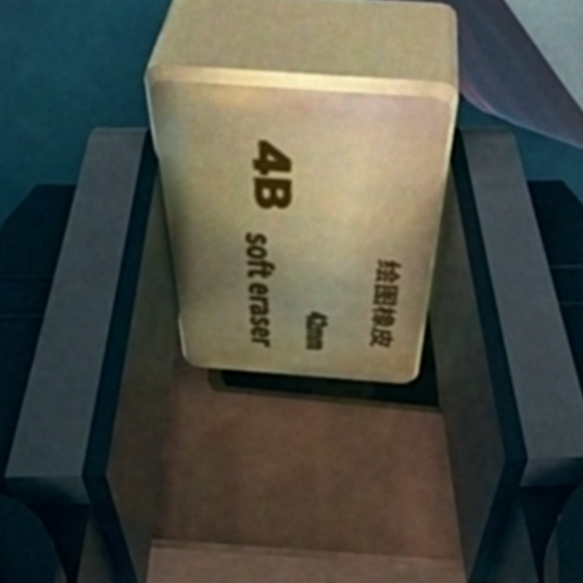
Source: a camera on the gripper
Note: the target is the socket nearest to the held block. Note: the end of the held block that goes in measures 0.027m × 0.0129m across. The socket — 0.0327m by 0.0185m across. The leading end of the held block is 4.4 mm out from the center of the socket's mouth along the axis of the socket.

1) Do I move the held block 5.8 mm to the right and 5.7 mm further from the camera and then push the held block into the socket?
No. Swing the held block's tail end 10° to the right and 4° further from the camera, pivoting on its leading end. Turn it 5° anticlockwise, as seen from its tail end. Then make that move, and guide it straight in.
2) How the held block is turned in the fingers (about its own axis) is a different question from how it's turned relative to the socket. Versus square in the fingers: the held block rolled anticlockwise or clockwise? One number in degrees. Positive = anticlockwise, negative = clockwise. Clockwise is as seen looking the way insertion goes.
-7
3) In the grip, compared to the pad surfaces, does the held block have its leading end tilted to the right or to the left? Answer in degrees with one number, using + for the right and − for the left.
1
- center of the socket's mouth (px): [355, 336]
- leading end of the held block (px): [306, 335]
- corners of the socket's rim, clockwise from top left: [232, 266], [470, 295], [487, 412], [220, 385]
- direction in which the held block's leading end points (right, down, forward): [-0.04, 0.73, 0.68]
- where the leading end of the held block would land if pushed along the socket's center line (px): [300, 357]
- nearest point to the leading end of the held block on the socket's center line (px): [362, 314]
